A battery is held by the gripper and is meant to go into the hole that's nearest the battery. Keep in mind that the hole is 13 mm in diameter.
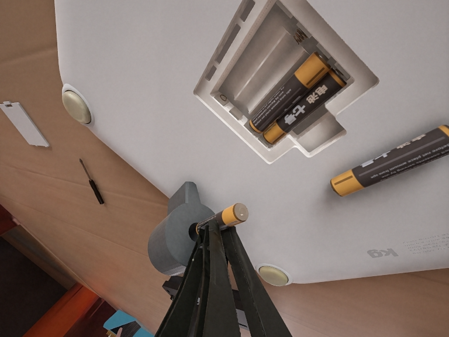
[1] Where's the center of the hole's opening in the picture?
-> (197, 232)
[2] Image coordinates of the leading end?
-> (202, 229)
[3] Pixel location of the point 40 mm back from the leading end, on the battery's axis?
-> (237, 213)
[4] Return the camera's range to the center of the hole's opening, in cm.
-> 12.9 cm
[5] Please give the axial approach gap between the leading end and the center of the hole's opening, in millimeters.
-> 1.1 mm
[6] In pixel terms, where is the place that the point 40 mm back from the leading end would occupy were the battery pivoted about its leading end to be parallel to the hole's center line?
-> (237, 208)
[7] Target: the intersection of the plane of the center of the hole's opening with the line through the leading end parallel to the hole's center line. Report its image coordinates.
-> (201, 230)
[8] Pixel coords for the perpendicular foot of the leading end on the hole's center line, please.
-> (198, 231)
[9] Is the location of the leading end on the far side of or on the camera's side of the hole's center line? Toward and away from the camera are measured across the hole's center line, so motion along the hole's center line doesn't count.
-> far side
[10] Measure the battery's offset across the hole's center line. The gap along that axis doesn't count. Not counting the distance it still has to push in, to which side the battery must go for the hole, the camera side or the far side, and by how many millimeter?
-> To the camera side, 3.5 mm.
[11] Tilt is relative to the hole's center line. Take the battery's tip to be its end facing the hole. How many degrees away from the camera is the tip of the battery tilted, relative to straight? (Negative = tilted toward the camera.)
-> 3°
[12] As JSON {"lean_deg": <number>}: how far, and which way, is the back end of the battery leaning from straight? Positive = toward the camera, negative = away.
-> {"lean_deg": 3}
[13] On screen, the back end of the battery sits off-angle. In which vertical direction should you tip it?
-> Up
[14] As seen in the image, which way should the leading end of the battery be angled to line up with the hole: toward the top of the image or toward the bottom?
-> bottom
